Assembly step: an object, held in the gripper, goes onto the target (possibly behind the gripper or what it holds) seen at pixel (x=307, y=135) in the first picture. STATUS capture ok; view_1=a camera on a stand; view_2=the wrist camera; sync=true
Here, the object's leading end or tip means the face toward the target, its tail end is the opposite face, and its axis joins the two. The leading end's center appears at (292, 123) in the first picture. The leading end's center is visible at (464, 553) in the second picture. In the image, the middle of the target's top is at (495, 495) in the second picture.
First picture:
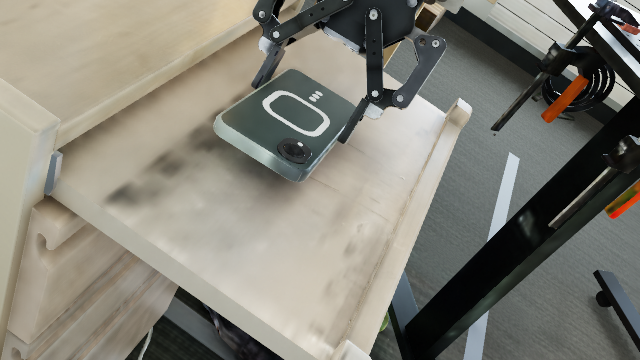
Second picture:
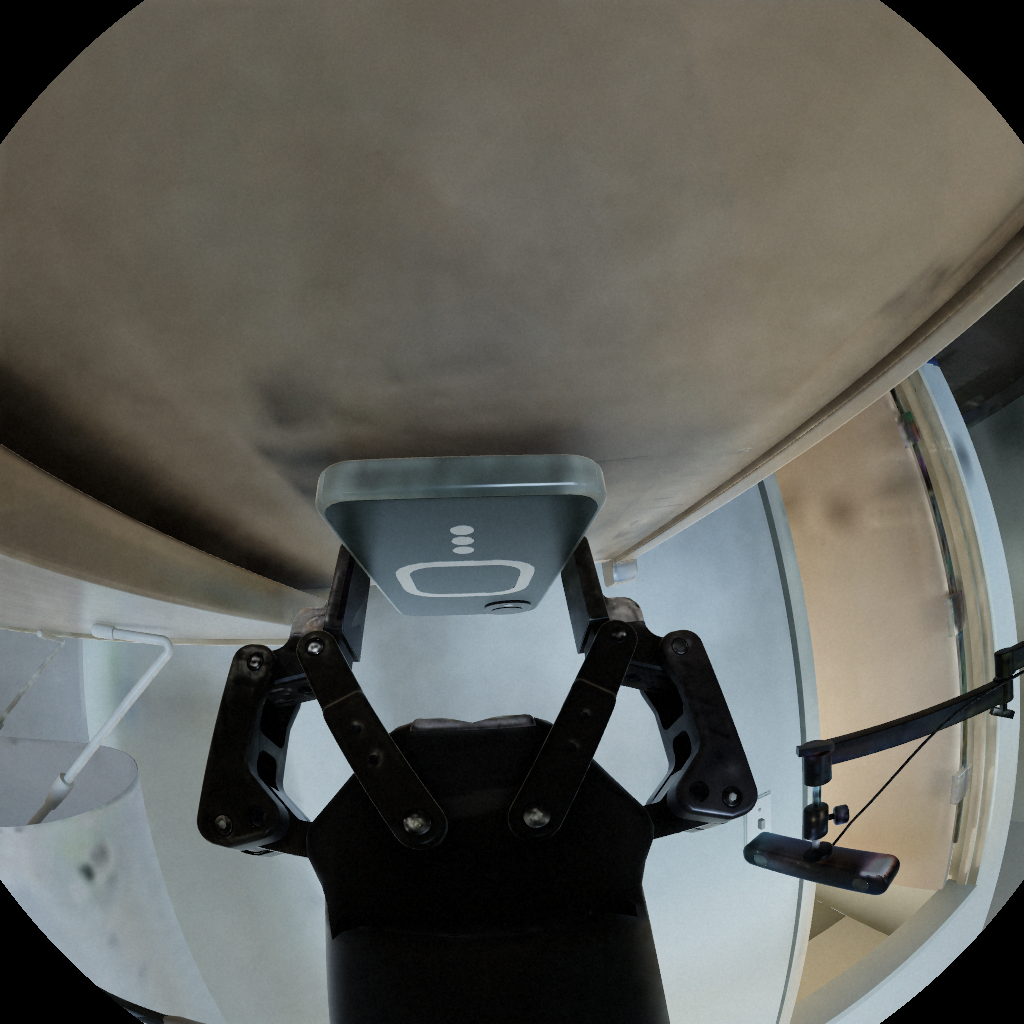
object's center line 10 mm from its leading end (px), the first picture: (297, 113)
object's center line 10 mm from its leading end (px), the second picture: (465, 578)
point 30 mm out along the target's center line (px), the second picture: (505, 580)
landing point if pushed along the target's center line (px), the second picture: (461, 516)
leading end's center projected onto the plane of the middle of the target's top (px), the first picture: (284, 137)

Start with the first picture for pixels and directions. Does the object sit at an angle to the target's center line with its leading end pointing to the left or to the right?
right

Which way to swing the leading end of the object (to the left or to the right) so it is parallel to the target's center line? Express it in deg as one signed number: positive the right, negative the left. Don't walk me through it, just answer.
-3

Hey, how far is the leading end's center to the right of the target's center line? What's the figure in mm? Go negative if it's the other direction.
-15.2

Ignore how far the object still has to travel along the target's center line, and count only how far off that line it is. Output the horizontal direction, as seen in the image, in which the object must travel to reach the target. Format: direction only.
right

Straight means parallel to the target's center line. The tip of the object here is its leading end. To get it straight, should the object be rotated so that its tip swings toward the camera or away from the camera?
Away from the camera

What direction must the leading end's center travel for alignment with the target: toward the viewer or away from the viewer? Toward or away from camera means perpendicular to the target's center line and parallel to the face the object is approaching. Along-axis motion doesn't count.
away

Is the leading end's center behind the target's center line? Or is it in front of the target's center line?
in front

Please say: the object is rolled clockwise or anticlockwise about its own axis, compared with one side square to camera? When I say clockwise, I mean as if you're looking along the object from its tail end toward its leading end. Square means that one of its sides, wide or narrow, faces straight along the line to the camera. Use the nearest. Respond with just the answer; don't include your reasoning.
clockwise

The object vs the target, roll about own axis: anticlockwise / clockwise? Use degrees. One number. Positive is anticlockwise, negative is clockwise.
0

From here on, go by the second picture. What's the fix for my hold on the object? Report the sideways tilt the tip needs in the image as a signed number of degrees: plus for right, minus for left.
-3°
